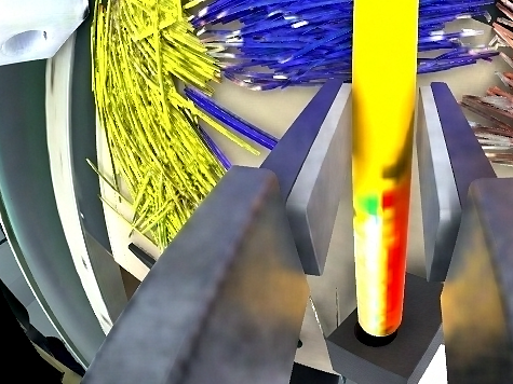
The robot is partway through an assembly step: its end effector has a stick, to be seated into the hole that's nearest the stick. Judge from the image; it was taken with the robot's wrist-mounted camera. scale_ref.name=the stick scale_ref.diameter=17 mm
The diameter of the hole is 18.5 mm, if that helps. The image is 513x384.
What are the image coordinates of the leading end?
(379, 322)
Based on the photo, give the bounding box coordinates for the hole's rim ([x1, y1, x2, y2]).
[353, 314, 397, 346]
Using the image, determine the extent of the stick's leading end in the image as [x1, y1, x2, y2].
[359, 308, 400, 337]
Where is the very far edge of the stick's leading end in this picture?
(379, 308)
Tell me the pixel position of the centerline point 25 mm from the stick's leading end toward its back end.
(380, 281)
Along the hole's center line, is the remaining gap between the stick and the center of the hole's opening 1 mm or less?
no
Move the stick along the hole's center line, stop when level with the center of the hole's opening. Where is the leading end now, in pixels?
(379, 333)
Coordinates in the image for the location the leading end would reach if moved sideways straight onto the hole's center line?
(375, 318)
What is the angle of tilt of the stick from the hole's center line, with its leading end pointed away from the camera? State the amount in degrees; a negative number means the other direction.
-1
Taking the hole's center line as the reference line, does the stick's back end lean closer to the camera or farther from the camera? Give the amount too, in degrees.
1° farther
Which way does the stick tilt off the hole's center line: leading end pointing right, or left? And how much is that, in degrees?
1° left
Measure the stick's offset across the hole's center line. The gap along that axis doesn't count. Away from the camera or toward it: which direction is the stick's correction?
Away from the camera.
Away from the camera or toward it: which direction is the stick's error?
Toward the camera.
